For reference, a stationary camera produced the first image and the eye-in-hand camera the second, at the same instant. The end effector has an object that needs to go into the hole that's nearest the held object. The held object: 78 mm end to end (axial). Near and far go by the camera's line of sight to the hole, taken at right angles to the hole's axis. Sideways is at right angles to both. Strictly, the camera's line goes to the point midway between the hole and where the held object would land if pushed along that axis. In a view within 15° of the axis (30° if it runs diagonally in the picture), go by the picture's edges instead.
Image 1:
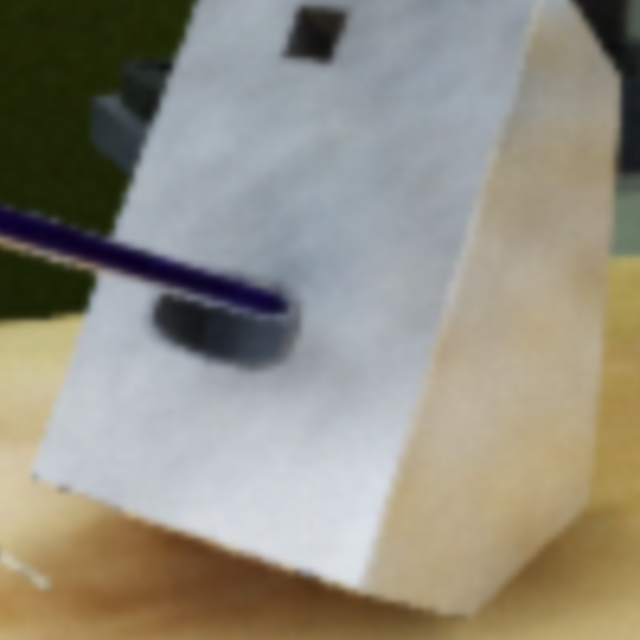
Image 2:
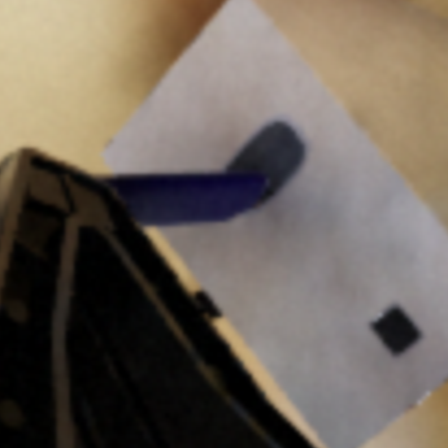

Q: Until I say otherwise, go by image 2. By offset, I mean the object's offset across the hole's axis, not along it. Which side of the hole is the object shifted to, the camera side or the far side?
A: The far side, 3.6 mm.

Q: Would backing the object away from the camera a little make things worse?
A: Yes

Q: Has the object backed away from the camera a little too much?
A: Yes

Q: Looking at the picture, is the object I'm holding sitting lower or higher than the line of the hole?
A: lower

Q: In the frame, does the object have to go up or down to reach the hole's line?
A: It has to go up in the frame.

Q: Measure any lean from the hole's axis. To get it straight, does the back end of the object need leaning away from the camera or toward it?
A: Away from the camera

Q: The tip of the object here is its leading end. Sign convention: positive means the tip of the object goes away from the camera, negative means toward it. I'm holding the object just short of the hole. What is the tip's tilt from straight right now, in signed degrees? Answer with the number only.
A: 6

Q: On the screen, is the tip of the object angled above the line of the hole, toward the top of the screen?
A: No

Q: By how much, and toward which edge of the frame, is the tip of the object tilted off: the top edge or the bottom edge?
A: 10° toward the bottom edge
